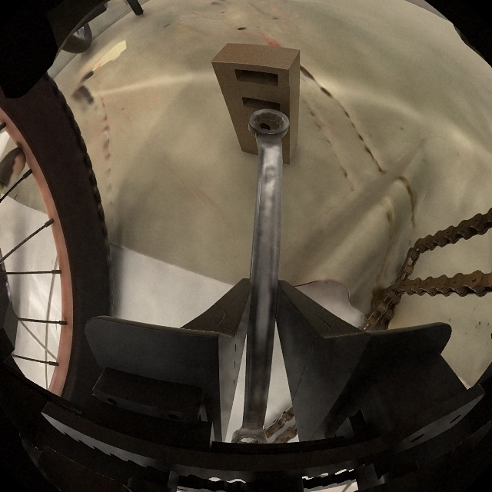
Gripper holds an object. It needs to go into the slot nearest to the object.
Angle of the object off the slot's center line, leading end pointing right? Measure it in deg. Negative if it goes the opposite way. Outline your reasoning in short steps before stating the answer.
Leading end at (268, 112)
50 mm back along its center line: (266, 186)
If it were straight, that would be at (235, 178)
The difference has a component of 31.2 px right
At about 1.88 px/mm, that's 31.2 / 1.88 = 16.6 mm
Its rear end leans asin(16.6 / 50) = 19° that way, so its leading end points left
So: -19

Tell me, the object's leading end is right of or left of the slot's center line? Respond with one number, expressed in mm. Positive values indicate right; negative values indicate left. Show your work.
Leading end at (268, 112), slot at (261, 104)
Gap along the axis ≈ 5.0 mm
Pushed straight in, it lands at (271, 106)
Its miss has a component of 10.0 px right
Scale that way ≈ 1.6 px/mm
Offset = 10.0 / 1.6 = 6.2 mm
So: 6.2

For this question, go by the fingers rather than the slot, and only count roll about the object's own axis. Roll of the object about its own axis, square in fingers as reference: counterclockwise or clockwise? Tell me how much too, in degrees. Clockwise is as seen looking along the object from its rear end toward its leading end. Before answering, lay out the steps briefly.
Across its leading end, its midline runs from (258, 111) to (279, 112)
Square in the fingers, that would run from (258, 111) to (279, 113)
So it's rolled about 2° counterclockwise
So: 2 degrees counterclockwise

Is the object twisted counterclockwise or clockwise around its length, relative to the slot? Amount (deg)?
10 degrees clockwise
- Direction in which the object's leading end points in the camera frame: [0.06, -1.00, 0.07]
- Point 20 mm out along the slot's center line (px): (249, 126)
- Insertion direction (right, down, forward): [0.39, -0.92, 0.10]
